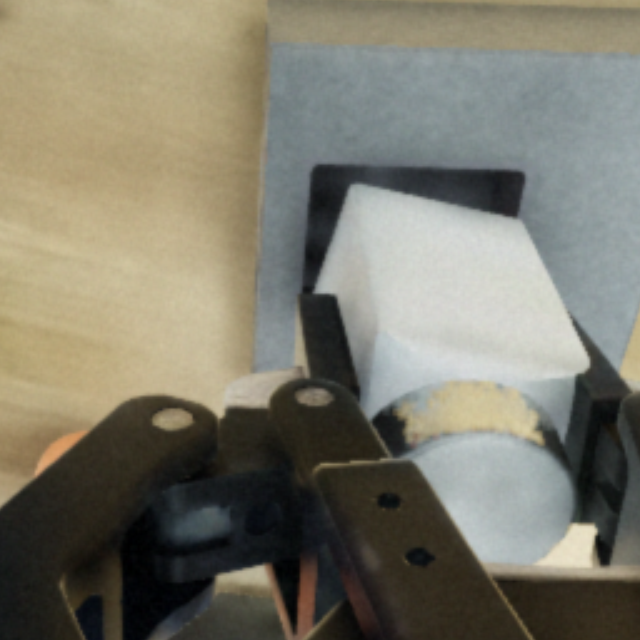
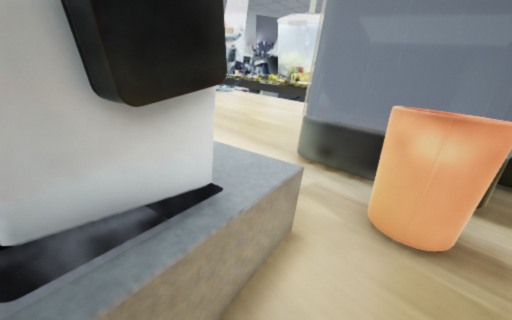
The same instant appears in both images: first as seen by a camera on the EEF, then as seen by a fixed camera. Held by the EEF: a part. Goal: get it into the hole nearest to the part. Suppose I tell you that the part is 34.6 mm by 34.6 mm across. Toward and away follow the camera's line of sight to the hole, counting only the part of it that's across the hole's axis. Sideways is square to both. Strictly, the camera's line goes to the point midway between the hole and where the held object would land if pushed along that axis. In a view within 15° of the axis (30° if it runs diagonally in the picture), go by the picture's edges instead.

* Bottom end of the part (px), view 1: (408, 273)
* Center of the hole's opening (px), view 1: (406, 258)
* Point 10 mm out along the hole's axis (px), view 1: (412, 286)
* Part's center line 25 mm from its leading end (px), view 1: (427, 348)
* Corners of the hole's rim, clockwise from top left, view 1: (311, 163), (527, 170), (489, 342), (298, 336)
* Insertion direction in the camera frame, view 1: [0.02, -0.55, 0.83]
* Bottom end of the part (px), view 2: (106, 177)
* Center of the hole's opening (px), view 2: (98, 189)
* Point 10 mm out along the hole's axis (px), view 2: (93, 146)
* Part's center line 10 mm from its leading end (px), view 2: (101, 134)
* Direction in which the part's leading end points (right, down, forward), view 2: [-0.11, 0.93, 0.34]
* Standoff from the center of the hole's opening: 2 mm
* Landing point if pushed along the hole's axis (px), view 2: (107, 185)
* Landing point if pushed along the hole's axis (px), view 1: (407, 268)

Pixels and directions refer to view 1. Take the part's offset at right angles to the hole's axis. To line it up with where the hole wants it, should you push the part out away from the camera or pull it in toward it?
Pull in

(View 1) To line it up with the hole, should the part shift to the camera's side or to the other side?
the camera's side

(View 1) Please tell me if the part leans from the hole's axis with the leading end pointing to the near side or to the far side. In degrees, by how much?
1 deg to the far side

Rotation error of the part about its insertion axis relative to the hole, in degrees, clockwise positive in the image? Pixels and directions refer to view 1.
+12

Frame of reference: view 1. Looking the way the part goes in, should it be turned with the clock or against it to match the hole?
Against it

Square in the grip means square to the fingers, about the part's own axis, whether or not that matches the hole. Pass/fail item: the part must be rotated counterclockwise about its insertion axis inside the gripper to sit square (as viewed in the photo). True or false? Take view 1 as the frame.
True

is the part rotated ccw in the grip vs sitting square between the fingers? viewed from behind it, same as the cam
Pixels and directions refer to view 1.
no

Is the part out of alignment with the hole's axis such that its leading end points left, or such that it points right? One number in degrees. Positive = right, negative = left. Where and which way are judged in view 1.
0

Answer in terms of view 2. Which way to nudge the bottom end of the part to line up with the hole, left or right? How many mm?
2 mm left

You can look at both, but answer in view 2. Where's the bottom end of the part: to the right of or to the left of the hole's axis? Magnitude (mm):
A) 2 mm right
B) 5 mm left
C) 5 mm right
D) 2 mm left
A

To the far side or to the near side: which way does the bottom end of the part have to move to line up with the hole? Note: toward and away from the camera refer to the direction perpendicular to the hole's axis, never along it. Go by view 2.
Near side
